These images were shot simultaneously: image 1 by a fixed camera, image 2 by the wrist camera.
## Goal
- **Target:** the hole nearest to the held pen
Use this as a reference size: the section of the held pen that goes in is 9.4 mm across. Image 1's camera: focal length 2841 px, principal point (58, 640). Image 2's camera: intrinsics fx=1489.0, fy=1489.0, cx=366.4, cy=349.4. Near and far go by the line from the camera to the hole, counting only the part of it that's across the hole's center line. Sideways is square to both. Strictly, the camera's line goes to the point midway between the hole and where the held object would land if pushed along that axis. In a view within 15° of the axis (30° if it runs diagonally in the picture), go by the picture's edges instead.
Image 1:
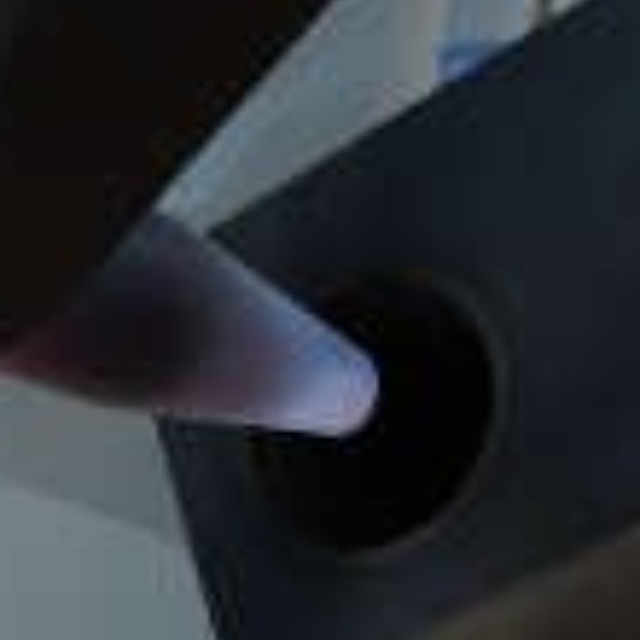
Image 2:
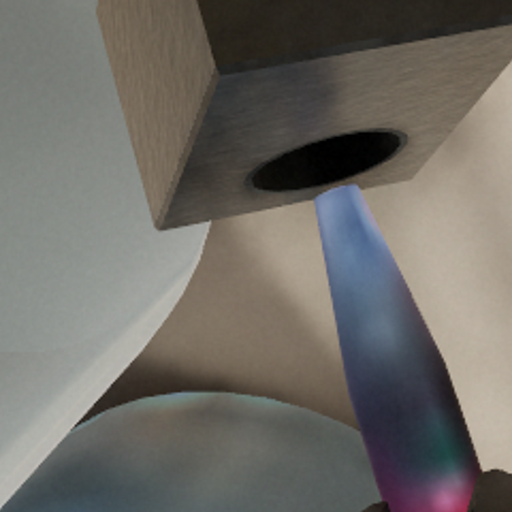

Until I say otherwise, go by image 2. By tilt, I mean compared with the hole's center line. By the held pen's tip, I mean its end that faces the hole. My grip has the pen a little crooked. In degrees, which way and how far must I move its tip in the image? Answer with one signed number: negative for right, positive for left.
-2°
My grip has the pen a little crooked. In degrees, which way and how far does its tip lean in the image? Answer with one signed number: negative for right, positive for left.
2°
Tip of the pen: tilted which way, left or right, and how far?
2° to the left
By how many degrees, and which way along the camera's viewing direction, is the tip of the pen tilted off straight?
3° toward the camera
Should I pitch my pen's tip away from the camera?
Yes.
